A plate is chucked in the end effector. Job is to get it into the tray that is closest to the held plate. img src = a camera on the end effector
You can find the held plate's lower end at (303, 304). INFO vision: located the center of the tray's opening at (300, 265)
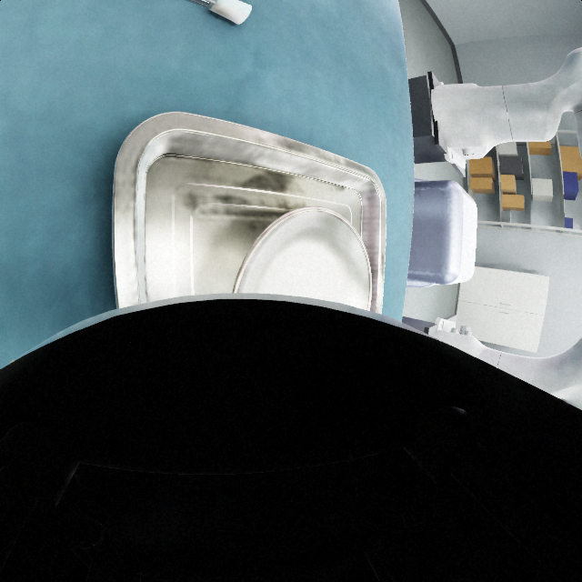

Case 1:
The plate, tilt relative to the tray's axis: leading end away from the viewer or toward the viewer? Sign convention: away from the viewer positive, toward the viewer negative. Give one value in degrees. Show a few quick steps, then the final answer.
If it were straight, the plate would be seen about 46° from end-on
It's seen about 46° from end-on
Its rear end leans 46 - 46 = 0°
Answer: 0
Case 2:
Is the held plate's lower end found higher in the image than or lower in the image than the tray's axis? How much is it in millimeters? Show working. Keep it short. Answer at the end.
Leading end at (303, 304), tray at (300, 265)
Gap along the axis ≈ 4.2 mm
Pushed straight in, it lands at (299, 303)
Its miss has a component of 37.4 px toward the bottom of the picture
Scale that way ≈ 1.39 px/mm
Offset = 37.4 / 1.39 = 26.9 mm
Answer: 26.9 mm lower
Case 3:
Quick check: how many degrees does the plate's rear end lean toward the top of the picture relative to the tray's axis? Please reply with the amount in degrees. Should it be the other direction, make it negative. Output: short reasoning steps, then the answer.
Leading end at (303, 304)
10 mm back along its center line: (313, 306)
If it were straight, that would be at (313, 306)
The difference has a component of 0.2 px toward the bottom of the picture
At about 1.44 px/mm, that's 0.2 / 1.44 = 0.1 mm
Its rear end leans asin(0.1 / 10) = 1° that way, so its leading end points toward the top of the picture
Answer: -1
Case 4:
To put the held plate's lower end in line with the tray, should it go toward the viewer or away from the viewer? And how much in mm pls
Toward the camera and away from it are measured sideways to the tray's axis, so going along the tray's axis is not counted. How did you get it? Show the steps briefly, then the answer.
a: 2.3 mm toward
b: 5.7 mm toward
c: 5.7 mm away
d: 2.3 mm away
Leading end at (303, 304), tray at (300, 265)
Gap along the axis ≈ 4.2 mm
Pushed straight in, it lands at (299, 303)
Its miss has a component of 5.6 px away from the viewer
Scale that way ≈ 0.99 px/mm
Offset = 5.6 / 0.99 = 5.7 mm
Answer: b
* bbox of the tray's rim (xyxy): [142, 125, 381, 415]
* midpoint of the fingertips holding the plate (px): (232, 323)
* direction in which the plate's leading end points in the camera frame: [-0.66, -0.15, 0.73]
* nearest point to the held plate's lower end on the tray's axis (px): (304, 265)
